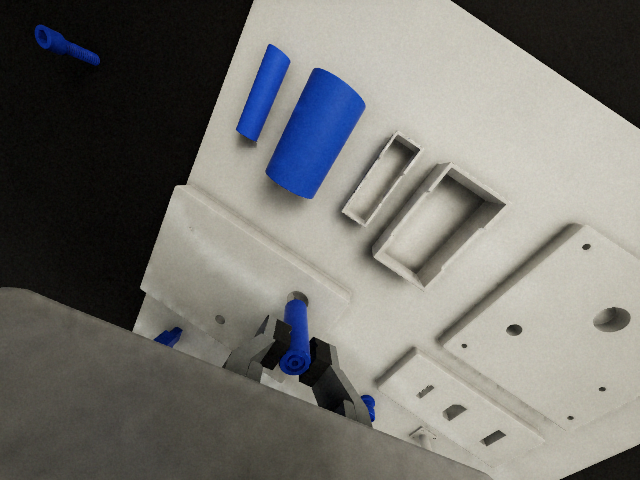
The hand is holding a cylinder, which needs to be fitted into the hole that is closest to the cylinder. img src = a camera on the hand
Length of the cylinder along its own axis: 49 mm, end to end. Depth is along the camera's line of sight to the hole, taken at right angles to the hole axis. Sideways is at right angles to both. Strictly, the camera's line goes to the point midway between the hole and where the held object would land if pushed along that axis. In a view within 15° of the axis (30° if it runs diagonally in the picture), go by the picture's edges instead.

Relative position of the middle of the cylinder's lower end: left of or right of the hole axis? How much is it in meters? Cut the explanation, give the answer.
0.001 m right
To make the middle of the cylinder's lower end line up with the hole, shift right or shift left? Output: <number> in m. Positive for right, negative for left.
-0.001
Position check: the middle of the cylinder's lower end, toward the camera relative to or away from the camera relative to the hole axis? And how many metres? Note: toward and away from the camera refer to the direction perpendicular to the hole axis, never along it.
0.003 m away
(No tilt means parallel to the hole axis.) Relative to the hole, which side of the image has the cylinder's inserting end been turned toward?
Left
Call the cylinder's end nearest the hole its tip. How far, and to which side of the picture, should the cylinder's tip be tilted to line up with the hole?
14° to the right
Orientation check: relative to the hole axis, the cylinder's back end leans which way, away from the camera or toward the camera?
toward
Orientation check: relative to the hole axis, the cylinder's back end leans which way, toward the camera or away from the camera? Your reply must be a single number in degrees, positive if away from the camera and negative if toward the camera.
-9
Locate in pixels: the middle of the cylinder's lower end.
(295, 308)
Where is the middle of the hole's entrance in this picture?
(297, 301)
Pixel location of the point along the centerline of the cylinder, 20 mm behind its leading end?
(295, 326)
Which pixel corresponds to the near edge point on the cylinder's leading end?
(300, 299)
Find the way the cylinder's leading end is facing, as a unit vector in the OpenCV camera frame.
[-0.10, -0.25, 0.96]
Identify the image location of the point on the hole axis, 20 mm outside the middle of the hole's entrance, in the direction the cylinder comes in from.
(288, 318)
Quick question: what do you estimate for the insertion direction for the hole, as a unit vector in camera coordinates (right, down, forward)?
[0.19, -0.28, 0.94]
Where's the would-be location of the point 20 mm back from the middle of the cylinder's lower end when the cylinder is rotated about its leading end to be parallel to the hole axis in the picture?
(286, 327)
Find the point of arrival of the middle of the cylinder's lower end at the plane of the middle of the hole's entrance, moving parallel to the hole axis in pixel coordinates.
(297, 305)
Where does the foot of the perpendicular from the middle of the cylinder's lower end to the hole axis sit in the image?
(295, 304)
